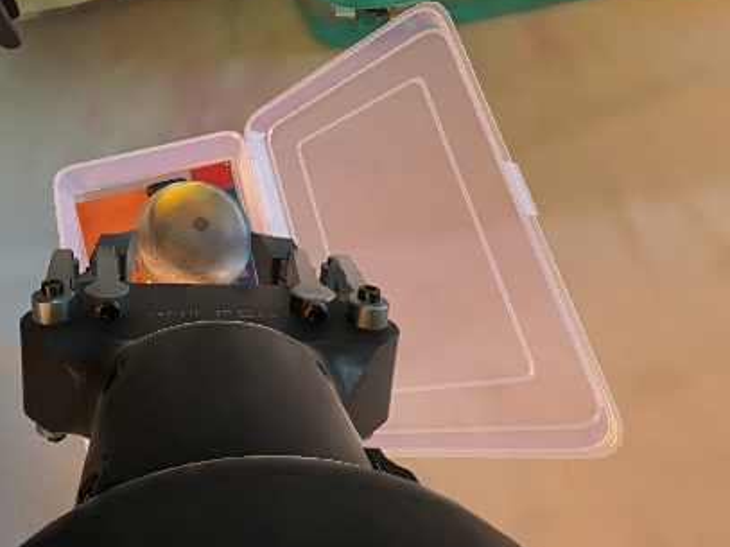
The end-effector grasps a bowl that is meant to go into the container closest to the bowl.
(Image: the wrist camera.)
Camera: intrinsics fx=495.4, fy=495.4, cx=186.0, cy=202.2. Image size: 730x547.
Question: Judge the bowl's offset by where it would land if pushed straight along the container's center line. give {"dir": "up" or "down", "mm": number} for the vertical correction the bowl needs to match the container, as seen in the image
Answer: {"dir": "down", "mm": 25.8}

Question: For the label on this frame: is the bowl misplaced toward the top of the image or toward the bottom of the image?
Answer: Top

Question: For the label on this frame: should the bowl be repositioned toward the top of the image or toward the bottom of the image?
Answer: Bottom

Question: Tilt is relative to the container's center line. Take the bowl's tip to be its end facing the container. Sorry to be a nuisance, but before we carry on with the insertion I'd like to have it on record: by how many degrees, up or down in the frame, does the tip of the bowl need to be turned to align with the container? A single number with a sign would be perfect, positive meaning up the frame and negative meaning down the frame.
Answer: +4°

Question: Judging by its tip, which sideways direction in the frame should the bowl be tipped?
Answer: Right

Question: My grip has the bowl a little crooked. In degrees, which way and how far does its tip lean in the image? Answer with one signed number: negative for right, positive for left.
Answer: 8°

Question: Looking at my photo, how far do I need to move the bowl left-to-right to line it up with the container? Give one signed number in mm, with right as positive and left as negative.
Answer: -10.8 mm
